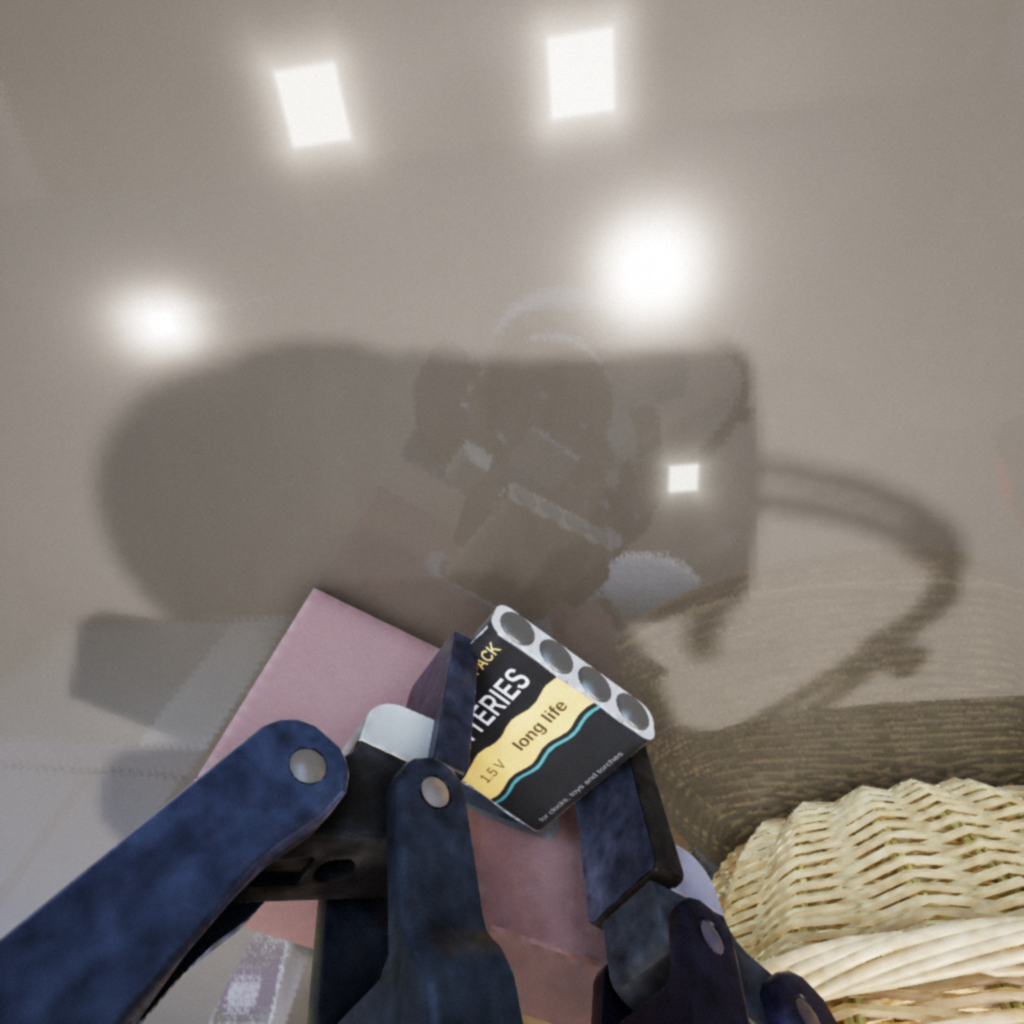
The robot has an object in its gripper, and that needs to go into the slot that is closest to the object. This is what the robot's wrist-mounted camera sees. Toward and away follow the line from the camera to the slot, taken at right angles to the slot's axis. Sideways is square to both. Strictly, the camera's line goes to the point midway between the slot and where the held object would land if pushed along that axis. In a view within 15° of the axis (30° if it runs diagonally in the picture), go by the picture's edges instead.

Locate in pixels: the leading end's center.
(474, 771)

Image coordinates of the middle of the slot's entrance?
(466, 779)

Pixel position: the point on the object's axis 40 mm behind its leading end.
(569, 677)

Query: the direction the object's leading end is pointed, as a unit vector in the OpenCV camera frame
[-0.56, 0.73, 0.39]

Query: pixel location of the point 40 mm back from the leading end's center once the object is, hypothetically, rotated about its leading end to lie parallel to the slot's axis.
(564, 678)

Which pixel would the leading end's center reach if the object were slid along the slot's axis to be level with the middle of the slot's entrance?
(470, 774)

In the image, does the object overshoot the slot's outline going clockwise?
Yes.

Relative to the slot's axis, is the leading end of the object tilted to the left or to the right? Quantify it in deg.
Left, 1°

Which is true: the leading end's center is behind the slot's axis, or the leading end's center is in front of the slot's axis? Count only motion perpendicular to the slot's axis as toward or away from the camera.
Behind

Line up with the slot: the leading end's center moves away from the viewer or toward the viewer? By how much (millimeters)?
Toward, 2 mm

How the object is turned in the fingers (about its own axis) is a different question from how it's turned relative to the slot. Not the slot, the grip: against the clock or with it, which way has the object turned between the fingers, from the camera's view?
with

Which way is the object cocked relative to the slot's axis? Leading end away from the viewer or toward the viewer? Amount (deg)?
Toward, 2°

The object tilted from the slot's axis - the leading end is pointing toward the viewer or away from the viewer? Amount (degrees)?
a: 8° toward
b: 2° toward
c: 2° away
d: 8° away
b
